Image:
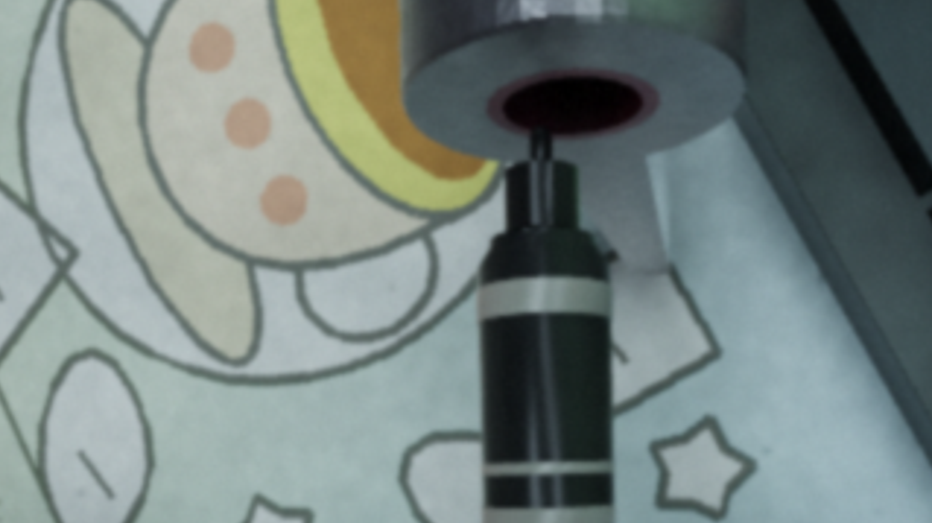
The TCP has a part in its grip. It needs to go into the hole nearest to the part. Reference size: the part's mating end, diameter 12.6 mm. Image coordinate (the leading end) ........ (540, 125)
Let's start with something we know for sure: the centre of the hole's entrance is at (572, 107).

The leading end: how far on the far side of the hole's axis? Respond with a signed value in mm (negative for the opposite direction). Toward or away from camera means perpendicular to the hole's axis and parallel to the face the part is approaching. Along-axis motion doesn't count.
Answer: -3
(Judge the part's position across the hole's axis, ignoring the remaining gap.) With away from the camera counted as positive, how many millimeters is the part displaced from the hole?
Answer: -3 mm
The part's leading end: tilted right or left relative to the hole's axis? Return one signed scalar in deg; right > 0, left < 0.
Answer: 0
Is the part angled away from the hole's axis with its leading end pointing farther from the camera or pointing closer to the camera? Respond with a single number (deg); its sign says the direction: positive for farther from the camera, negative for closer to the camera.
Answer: -1
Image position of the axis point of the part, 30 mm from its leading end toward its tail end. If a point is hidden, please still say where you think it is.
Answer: (547, 450)
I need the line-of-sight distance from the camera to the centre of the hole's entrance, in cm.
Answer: 9.6 cm
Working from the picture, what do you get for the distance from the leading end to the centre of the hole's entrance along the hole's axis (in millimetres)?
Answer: 3 mm
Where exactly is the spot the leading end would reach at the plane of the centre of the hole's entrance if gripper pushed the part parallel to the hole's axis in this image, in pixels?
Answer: (540, 95)
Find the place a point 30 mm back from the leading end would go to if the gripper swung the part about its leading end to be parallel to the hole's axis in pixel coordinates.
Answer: (546, 450)
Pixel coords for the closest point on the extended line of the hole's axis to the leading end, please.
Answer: (572, 137)
